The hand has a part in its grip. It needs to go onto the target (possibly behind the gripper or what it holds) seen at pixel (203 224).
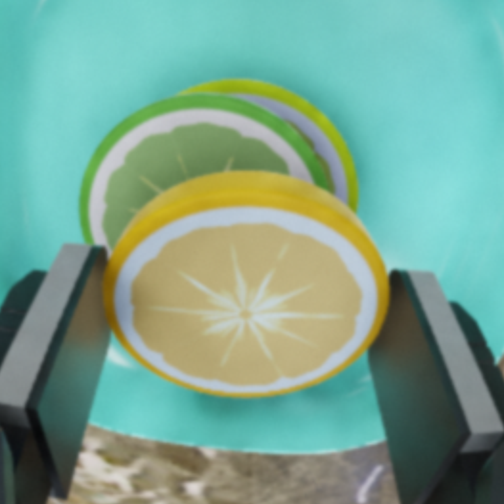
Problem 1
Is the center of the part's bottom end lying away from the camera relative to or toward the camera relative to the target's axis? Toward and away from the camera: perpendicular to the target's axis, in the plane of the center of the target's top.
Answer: away
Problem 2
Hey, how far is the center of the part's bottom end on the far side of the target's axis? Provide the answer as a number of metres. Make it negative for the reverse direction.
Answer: 0.007
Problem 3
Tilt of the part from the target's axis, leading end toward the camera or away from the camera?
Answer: toward
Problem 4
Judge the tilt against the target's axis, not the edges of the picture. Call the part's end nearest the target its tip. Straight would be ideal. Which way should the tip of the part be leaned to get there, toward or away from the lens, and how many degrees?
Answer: Away from the lens, 10°
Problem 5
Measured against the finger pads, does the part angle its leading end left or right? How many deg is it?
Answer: left, 1 degree
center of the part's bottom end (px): (245, 283)
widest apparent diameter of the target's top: 256 px
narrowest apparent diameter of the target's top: 228 px
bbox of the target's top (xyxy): [78, 97, 332, 327]
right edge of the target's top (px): (331, 235)
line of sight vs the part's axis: 43 degrees
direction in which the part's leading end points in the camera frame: [0.02, -0.60, 0.80]
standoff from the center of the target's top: 0.009 m
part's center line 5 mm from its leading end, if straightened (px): (245, 298)
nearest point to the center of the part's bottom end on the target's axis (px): (199, 247)
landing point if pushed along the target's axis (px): (245, 258)
